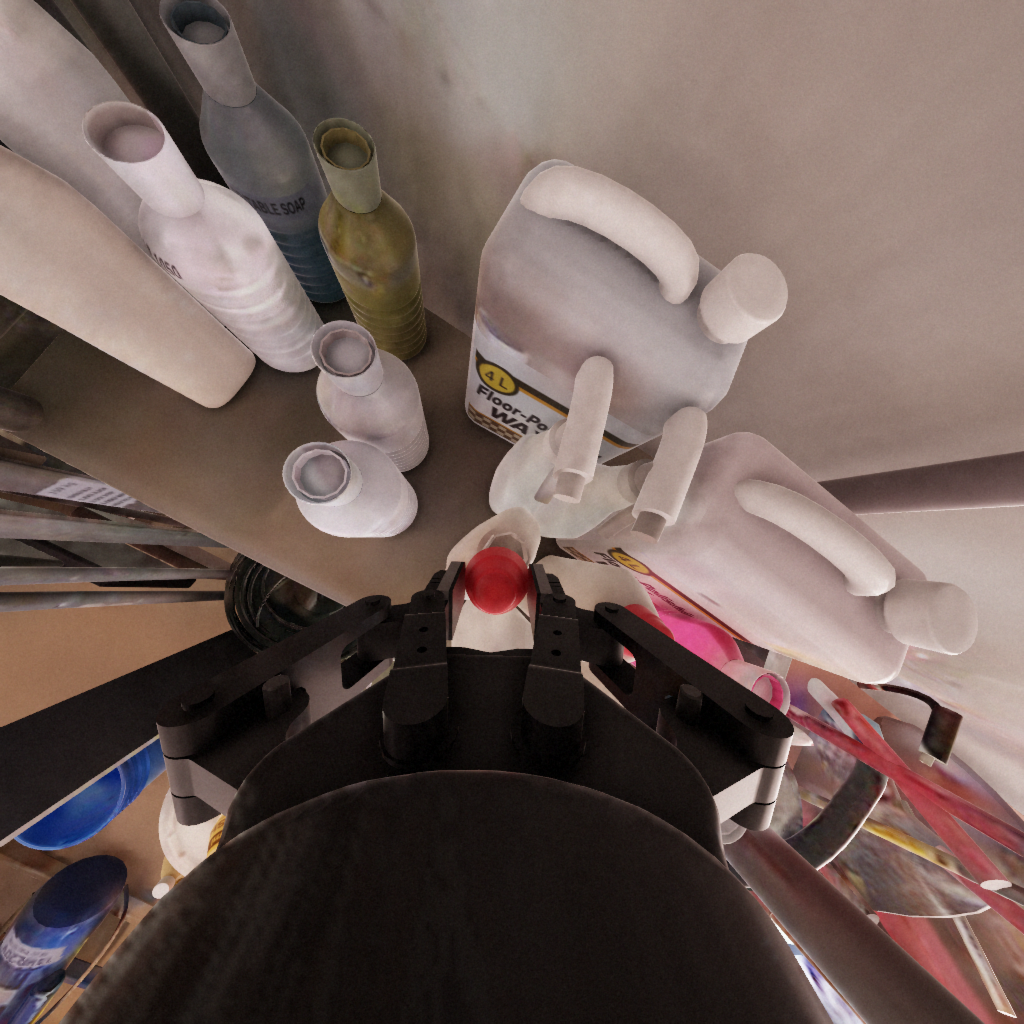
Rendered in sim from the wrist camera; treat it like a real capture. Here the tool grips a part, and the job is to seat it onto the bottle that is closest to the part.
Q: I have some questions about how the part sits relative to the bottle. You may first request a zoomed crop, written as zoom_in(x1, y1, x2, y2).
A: zoom_in(440, 510, 570, 640)
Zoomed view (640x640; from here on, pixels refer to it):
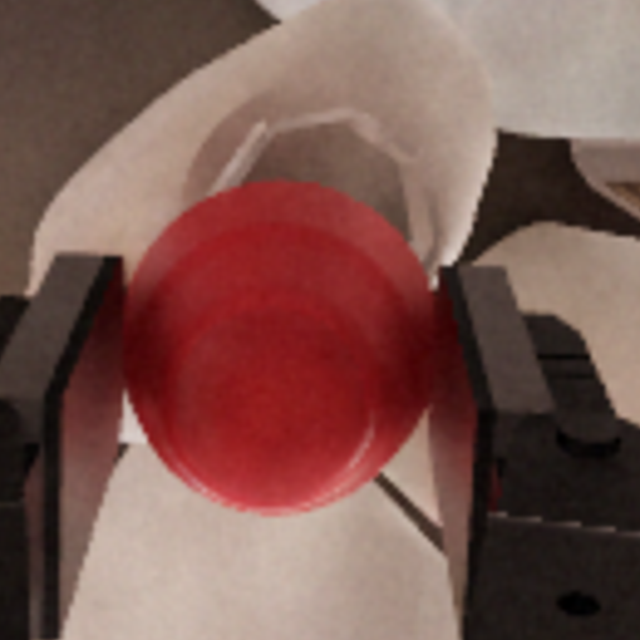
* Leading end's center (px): (280, 340)
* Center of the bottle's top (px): (332, 220)
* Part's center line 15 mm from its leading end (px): (275, 370)
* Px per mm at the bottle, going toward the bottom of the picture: 8.3
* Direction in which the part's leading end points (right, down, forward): [-0.02, 0.02, 1.00]
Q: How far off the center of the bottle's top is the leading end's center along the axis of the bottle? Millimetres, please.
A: Hard to tell when looking along the axis: about 7 to 27 mm. A side view would settle it.
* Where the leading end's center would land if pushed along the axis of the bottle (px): (260, 322)
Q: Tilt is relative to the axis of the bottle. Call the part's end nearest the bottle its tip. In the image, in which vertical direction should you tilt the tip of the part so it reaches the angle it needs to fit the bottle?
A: Down
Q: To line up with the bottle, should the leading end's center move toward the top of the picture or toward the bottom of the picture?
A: Up
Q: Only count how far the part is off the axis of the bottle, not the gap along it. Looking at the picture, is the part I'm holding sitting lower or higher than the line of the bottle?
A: lower
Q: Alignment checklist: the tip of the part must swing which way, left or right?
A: left
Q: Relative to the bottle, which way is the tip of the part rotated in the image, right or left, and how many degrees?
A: Right, 10 degrees
